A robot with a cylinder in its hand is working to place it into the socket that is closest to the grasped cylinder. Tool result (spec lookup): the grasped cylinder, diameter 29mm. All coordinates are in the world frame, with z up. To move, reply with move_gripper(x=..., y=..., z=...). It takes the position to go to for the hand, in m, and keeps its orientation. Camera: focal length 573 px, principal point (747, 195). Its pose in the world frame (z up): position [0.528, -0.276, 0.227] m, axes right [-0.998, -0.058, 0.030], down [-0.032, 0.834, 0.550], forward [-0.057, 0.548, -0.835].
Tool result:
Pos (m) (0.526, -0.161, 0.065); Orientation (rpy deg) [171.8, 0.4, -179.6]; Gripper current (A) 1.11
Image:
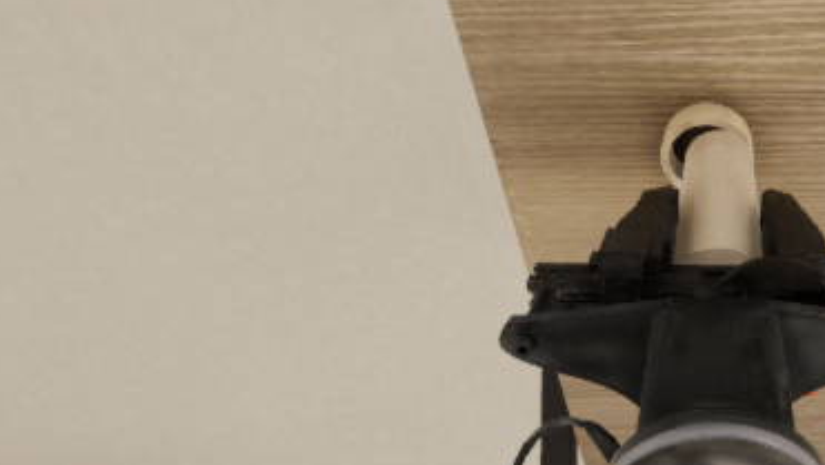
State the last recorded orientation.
[171.8, 0.4, -179.6]
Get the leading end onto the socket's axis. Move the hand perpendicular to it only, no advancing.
move_gripper(x=0.531, y=-0.159, z=0.065)
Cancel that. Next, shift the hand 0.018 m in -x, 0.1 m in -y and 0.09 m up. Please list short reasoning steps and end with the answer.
Now at (0.526, -0.161, 0.065)
Move by (-0.018, -0.100, 0.090)
x: 0.526 - 0.018 = 0.508
y: -0.161 - 0.100 = -0.261
z: 0.065 + 0.090 = 0.155
Answer: move_gripper(x=0.508, y=-0.261, z=0.155)
